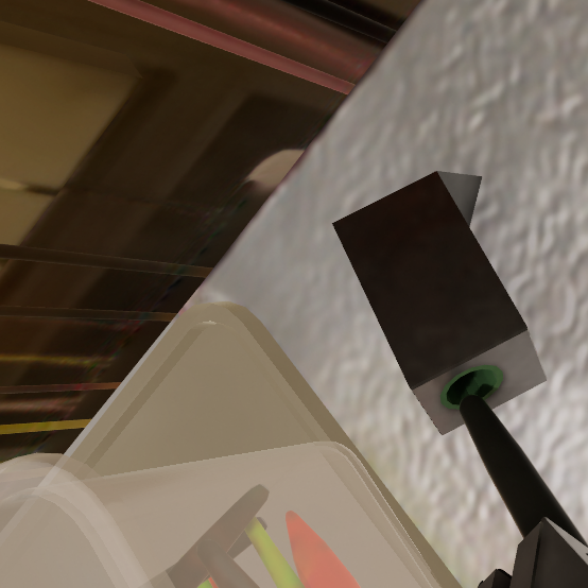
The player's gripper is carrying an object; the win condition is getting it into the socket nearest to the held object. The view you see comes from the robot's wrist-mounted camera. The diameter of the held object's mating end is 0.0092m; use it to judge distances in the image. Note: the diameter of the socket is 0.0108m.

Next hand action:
Swing the object's back end 4.0° left, pivoting on its leading end. Move the object 1.8 mm right and 2.2 mm to the near side. Then guide it straight in.

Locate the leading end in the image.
[467, 399]

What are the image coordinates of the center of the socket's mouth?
[471, 387]

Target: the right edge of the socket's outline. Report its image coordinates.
[496, 374]

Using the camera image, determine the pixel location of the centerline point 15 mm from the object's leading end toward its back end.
[504, 458]

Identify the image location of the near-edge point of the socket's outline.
[465, 374]

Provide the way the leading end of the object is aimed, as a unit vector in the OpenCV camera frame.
[-0.49, -0.70, 0.52]

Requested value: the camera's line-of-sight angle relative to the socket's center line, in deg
59.0

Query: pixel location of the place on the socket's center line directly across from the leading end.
[473, 390]

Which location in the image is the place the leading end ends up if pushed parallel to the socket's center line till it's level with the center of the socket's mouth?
[466, 396]
